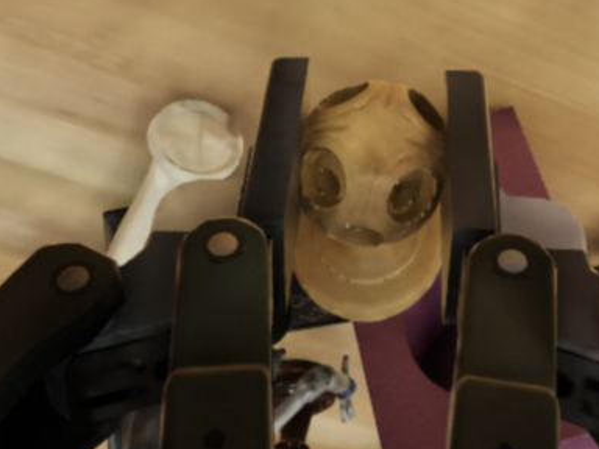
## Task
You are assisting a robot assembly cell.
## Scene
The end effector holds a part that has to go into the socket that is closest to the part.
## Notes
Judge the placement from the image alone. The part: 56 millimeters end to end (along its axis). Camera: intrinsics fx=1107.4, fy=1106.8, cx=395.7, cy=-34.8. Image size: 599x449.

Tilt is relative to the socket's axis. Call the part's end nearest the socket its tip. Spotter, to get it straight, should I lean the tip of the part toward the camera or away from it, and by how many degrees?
Toward the camera, 14°

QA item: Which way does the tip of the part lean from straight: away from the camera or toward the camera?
The tip leans 14° away from the camera.

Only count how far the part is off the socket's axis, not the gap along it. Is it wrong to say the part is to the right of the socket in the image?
Yes

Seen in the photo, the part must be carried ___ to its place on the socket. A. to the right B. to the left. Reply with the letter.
A

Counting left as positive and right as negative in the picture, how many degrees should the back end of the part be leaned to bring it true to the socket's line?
7°

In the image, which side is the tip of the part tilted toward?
Left
